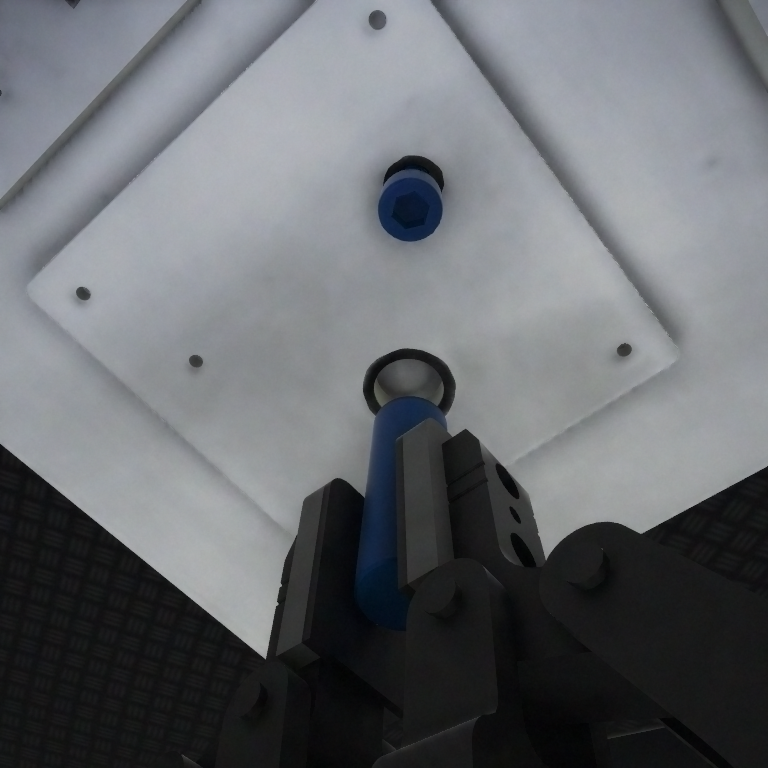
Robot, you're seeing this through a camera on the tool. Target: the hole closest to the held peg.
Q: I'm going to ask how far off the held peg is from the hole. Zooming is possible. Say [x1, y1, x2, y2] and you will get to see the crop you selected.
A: [270, 250, 510, 490]
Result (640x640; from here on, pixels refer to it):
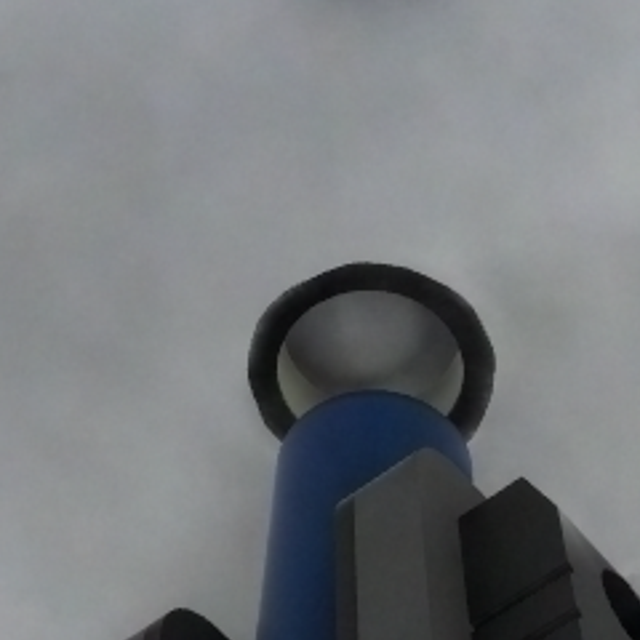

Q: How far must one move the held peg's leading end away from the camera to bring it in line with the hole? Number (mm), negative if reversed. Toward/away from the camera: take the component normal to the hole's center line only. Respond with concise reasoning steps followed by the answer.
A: Leading end at (374, 471), hole at (370, 373)
Gap along the axis ≈ 24.9 mm
Pushed straight in, it lands at (379, 326)
Its miss has a component of 47.7 px nearer to the camera
Scale that way ≈ 9.66 px/mm
Offset = 47.7 / 9.66 = 4.9 mm
Answer: 4.9

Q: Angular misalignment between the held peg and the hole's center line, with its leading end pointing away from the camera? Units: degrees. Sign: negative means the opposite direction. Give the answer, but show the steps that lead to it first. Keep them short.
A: Leading end at (374, 471)
10 mm back along its center line: (371, 542)
If it were straight, that would be at (371, 542)
The difference has a component of 0.7 px further from the camera
At about 11.12 px/mm, that's 0.7 / 11.12 = 0.1 mm
Its tail end leans asin(0.1 / 10) = 1° that way, so its leading end points nearer to the camera
Answer: -1

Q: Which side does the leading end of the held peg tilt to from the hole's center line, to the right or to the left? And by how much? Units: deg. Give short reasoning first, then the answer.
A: Leading end at (374, 471)
10 mm back along its center line: (371, 542)
If it were straight, that would be at (371, 542)
The difference has a component of 0.1 px to the left
At about 13.35 px/mm, that's 0.1 / 13.35 = 0.0 mm
Its tail end leans asin(0.0 / 10) = 0° that way
Answer: 0 deg
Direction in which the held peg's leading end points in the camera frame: [0.05, -0.48, 0.87]
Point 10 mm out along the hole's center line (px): (367, 429)
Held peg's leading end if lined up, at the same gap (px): (363, 523)
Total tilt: 0 deg
